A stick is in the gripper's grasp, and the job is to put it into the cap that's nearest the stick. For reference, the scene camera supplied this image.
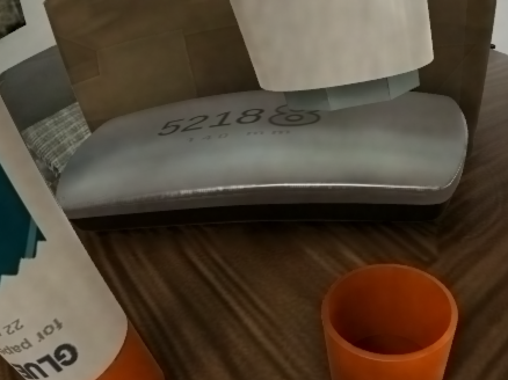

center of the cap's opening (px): [389, 306]
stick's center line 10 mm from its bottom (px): [336, 24]
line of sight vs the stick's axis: 74.0°
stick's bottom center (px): [350, 88]
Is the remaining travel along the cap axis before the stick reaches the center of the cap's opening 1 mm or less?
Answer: no
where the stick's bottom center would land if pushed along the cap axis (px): [359, 288]
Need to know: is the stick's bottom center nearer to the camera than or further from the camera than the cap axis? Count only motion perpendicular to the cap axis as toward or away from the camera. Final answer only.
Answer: further
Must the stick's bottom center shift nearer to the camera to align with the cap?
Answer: yes
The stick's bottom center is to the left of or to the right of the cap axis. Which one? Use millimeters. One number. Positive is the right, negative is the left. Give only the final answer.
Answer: -6
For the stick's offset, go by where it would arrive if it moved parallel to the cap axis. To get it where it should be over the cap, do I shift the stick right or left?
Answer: right
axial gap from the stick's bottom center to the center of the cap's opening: 41 mm
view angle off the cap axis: 44.3°
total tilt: 7.7°
